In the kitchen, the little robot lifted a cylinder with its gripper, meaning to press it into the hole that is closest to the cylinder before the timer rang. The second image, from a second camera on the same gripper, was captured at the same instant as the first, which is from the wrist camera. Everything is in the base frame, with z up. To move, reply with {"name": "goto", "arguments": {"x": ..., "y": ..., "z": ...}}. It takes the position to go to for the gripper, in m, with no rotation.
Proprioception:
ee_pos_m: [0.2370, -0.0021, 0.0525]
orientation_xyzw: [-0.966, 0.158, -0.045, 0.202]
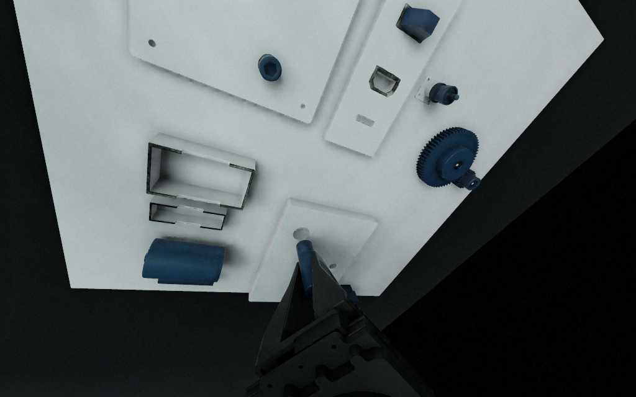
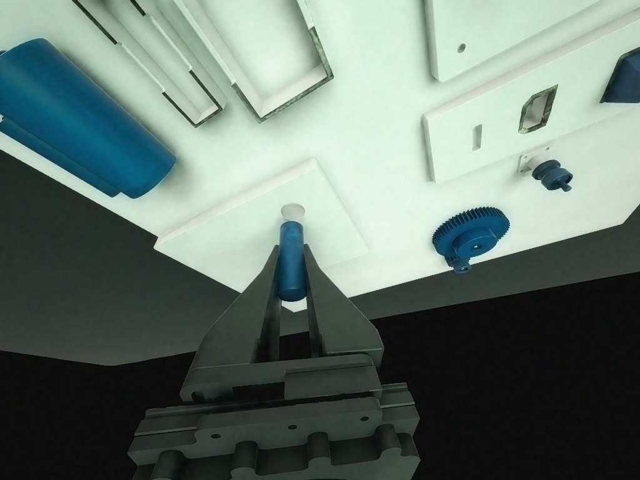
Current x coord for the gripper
0.2370 m

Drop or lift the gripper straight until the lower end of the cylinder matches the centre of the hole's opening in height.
{"name": "goto", "arguments": {"x": 0.2370, "y": -0.0021, "z": 0.0374}}
